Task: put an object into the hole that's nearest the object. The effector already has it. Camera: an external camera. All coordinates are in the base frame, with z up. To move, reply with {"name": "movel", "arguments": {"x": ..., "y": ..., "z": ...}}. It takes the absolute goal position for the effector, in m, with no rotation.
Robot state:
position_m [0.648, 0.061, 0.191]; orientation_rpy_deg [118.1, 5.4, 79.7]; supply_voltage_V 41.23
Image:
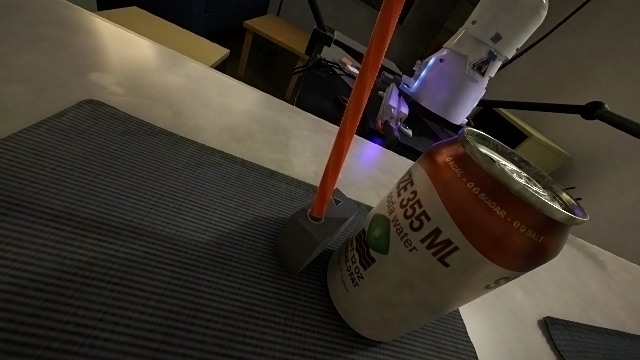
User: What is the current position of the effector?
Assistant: [0.648, 0.061, 0.191]
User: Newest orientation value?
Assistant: [118.1, 5.4, 79.7]
